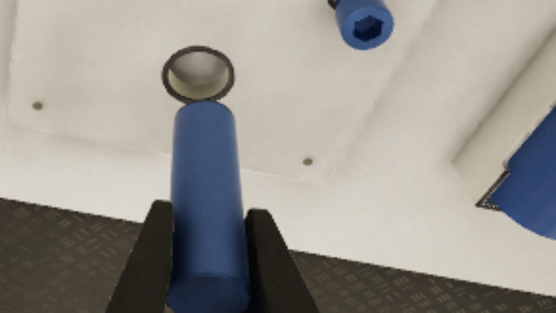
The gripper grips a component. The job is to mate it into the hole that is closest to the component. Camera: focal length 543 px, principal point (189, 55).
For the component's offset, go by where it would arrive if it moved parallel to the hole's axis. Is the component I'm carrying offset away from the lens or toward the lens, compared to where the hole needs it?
It's offset toward the lens.

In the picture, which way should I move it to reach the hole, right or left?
left

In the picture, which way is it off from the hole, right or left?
right

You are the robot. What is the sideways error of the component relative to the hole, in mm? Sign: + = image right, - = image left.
+1 mm
